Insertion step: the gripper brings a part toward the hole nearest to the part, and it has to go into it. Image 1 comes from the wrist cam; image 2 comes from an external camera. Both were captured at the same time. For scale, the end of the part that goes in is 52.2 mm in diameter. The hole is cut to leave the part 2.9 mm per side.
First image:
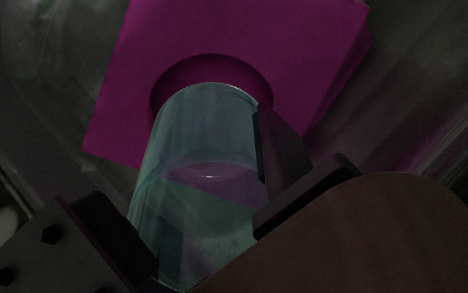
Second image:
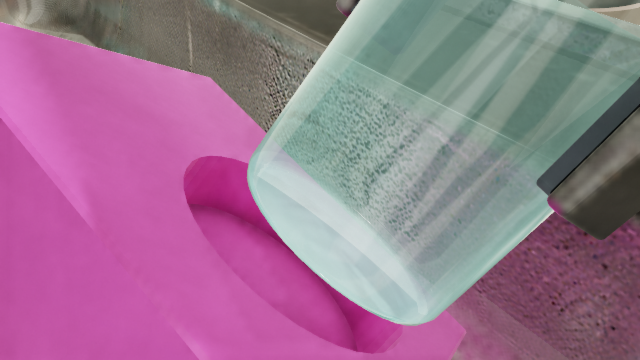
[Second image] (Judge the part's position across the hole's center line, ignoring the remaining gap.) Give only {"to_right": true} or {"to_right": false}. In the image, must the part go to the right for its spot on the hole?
{"to_right": false}

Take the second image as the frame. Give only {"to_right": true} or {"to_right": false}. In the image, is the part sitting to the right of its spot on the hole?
{"to_right": true}
